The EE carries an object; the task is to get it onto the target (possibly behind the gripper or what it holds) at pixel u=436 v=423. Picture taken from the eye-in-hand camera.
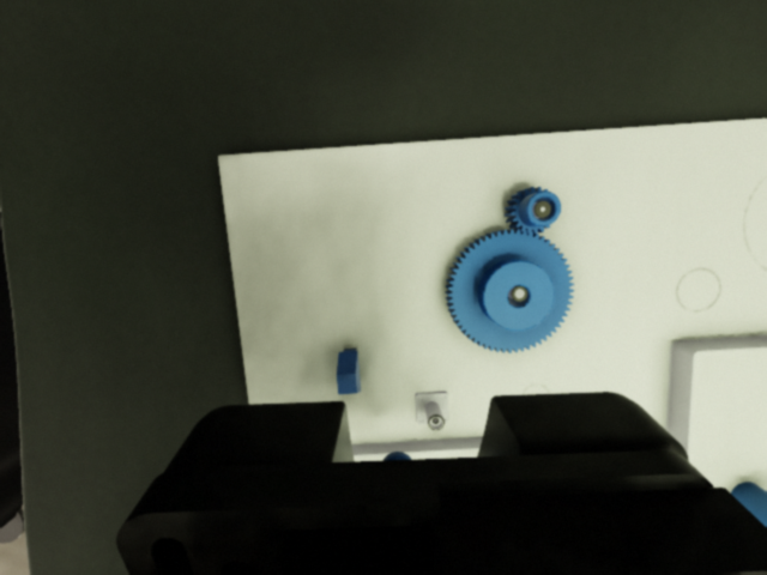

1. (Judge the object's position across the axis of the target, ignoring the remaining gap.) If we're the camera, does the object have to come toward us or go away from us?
toward us
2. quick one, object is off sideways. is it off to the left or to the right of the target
to the left
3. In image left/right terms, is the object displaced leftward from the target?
Yes
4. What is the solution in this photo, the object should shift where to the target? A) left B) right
B
